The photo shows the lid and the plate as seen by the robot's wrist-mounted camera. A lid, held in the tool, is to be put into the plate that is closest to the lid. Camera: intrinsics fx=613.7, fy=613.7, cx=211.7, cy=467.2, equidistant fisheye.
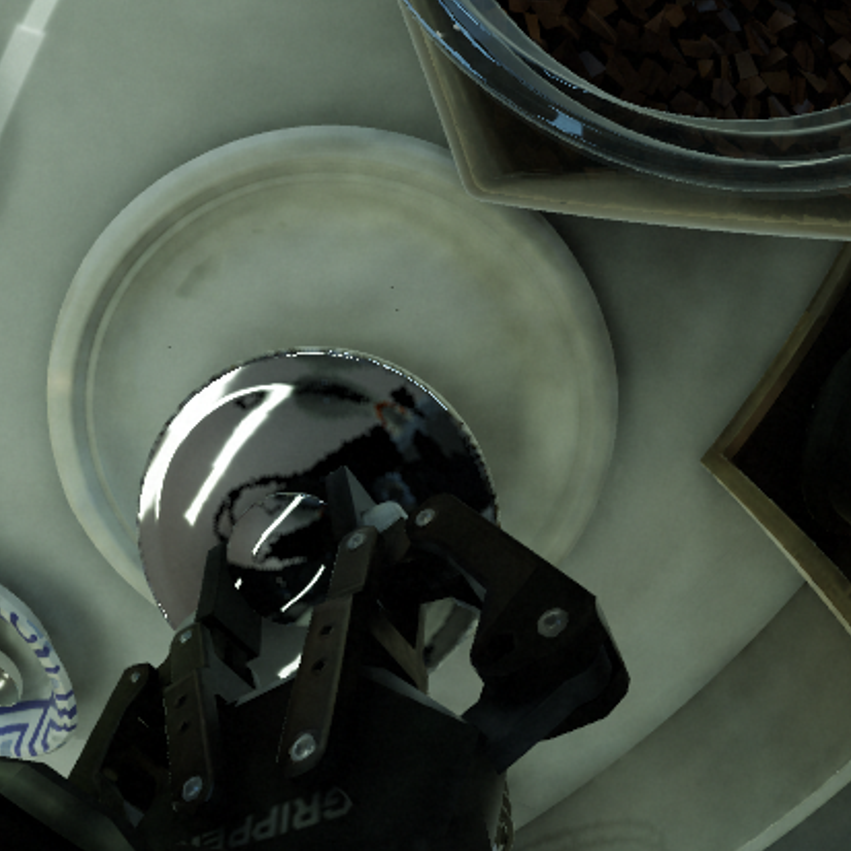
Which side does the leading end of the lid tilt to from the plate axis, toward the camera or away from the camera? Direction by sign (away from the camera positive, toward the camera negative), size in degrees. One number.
16

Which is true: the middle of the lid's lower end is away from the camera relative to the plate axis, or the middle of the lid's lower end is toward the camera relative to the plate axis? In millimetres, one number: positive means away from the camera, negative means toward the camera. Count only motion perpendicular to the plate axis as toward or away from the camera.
25.8

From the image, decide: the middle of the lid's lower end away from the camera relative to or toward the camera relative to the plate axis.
away

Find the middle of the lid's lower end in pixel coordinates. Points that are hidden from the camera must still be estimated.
(315,530)

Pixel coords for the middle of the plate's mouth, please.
(329,442)

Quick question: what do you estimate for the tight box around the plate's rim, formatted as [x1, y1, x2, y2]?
[75, 163, 591, 648]

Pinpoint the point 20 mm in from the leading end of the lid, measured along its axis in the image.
(304,545)

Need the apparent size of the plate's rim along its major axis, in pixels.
516 px

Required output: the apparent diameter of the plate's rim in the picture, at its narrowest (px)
481 px

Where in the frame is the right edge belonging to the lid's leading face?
(495,555)

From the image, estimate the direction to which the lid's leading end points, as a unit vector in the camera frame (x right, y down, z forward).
[0.34, -0.15, 0.93]

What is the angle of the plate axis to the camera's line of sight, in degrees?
23°

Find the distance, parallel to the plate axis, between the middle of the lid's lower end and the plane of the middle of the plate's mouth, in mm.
20.3 mm

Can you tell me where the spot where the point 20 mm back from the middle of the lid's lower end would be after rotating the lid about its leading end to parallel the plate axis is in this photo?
(312,561)

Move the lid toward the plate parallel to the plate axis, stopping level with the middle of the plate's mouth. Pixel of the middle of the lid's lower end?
(318,503)

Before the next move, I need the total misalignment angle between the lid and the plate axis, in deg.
18°
